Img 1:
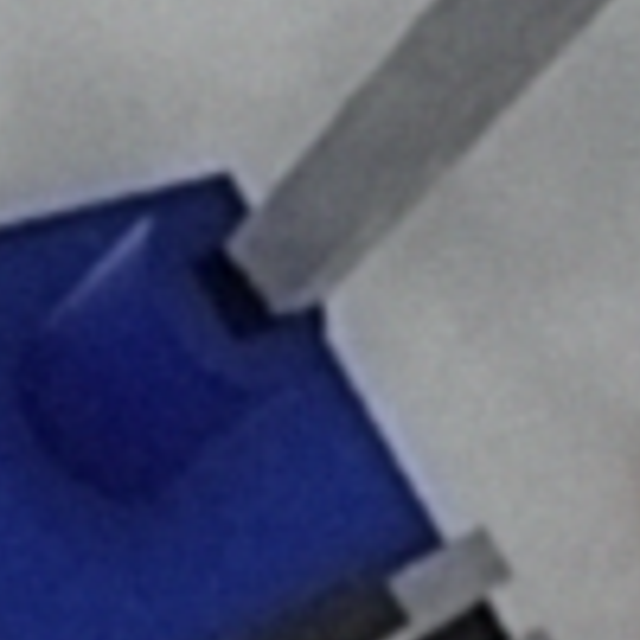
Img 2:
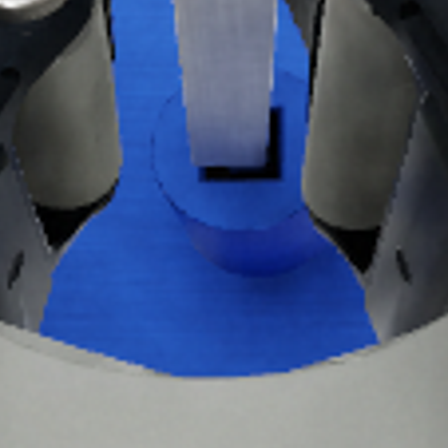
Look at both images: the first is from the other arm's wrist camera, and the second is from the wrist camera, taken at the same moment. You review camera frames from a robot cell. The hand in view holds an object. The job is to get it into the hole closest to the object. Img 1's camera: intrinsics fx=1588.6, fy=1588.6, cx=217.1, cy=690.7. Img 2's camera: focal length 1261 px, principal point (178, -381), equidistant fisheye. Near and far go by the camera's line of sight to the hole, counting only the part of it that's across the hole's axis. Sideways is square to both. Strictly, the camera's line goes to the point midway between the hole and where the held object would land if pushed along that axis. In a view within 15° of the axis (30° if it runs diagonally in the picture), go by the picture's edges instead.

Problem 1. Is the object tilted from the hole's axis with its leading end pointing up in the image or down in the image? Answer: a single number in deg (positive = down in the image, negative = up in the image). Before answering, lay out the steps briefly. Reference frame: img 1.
Leading end at (276, 272)
30 mm back along its center line: (396, 139)
If it were straight, that would be at (405, 159)
The difference has a component of 21.1 px up in the image
At about 7.21 px/mm, that's 21.1 / 7.21 = 2.9 mm
Its back end leans asin(2.9 / 30) = 6° that way, so its leading end points down in the image
Answer: 6
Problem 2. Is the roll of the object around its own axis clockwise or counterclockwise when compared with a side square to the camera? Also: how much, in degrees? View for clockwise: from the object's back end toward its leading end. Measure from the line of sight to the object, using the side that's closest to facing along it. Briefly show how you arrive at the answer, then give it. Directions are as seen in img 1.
Across its leading end, its midline runs from (249, 237) to (303, 308)
Square to the camera, that would run from (243, 241) to (309, 304)
So it's rolled about 17° clockwise
Answer: 17° clockwise
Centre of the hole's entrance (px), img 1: (241, 289)
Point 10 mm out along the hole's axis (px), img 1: (279, 254)
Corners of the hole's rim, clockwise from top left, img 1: (185, 256), (246, 239), (294, 320), (235, 341)
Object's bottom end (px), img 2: (228, 132)
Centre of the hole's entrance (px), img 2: (242, 144)
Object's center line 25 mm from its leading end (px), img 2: (227, 88)
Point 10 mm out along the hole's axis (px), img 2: (236, 127)
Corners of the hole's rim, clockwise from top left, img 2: (204, 110), (281, 108), (280, 179), (202, 180)
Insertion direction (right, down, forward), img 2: [0.15, 0.68, 0.72]
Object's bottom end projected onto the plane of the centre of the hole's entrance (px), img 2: (233, 145)
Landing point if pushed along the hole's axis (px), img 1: (247, 298)
